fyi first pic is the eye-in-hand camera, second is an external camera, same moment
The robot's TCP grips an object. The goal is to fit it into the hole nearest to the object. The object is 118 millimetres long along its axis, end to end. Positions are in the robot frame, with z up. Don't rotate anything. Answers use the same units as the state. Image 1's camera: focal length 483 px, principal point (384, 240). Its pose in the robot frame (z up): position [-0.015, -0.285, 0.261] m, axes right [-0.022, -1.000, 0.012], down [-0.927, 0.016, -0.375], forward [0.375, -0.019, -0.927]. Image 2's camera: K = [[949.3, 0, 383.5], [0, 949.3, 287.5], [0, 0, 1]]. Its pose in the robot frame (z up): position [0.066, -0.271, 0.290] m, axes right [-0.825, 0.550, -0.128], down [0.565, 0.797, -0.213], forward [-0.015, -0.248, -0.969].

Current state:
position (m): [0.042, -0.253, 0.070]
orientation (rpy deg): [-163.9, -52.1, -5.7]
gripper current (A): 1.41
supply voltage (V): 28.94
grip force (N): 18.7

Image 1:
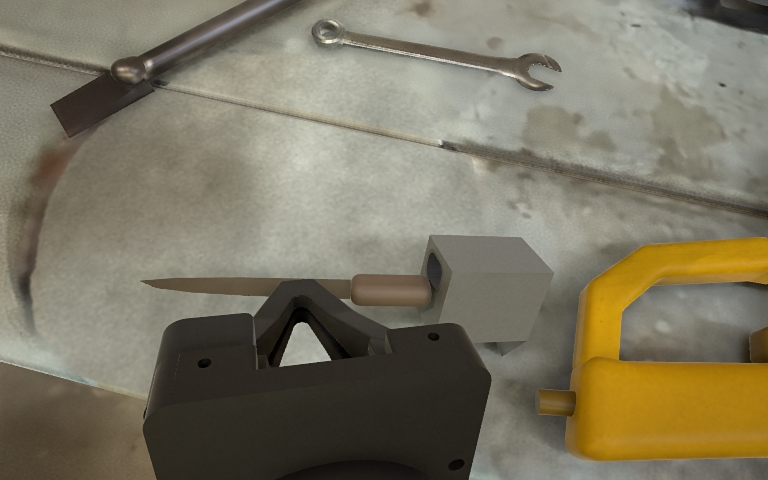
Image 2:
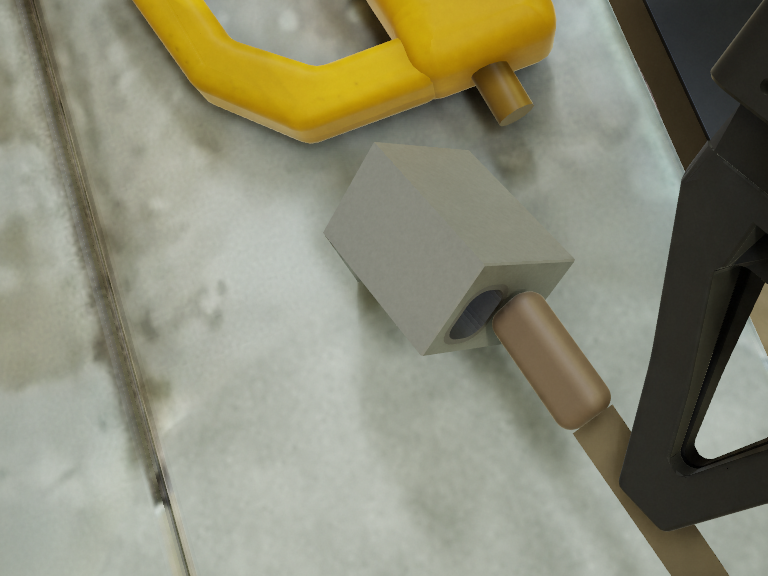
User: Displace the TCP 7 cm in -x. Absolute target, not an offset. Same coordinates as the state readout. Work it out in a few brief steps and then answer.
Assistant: Now at [0.042, -0.253, 0.070]
Move by [-0.070, 0.000, 0.000]
x: 0.042 - 0.070 = -0.028
y: -0.253 + 0.000 = -0.253
z: 0.070 + 0.000 = 0.070
So: [-0.028, -0.253, 0.070]
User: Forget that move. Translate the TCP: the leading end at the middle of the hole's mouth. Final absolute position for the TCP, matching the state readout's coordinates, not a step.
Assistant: [0.050, -0.255, 0.072]
